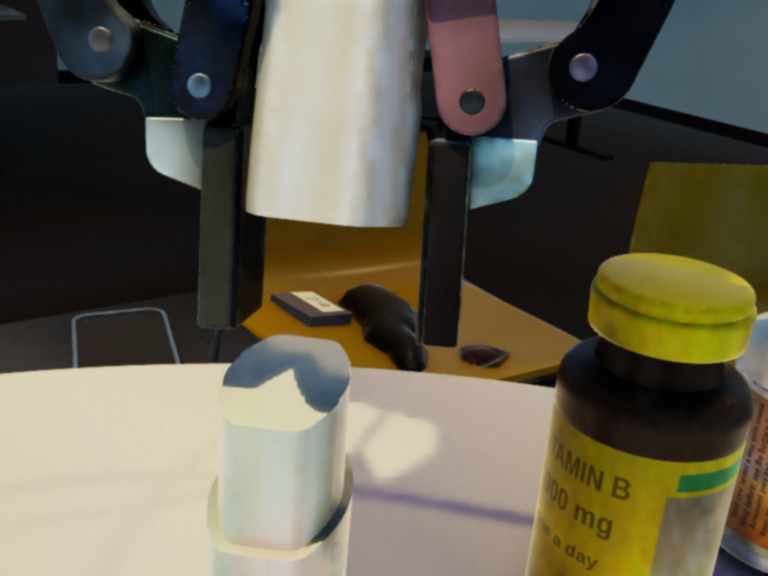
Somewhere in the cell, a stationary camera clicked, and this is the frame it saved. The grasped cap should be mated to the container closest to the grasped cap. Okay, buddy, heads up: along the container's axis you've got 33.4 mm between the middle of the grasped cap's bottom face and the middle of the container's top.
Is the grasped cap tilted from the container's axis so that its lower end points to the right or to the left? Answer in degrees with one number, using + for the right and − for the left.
-3
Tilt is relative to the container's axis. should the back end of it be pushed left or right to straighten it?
left
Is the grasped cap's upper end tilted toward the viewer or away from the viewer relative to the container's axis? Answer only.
away
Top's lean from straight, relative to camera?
15° away from the camera.
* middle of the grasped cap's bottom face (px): x=328, y=217
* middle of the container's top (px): x=288, y=376
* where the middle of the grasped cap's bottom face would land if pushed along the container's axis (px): x=319, y=377
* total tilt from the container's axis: 16 degrees
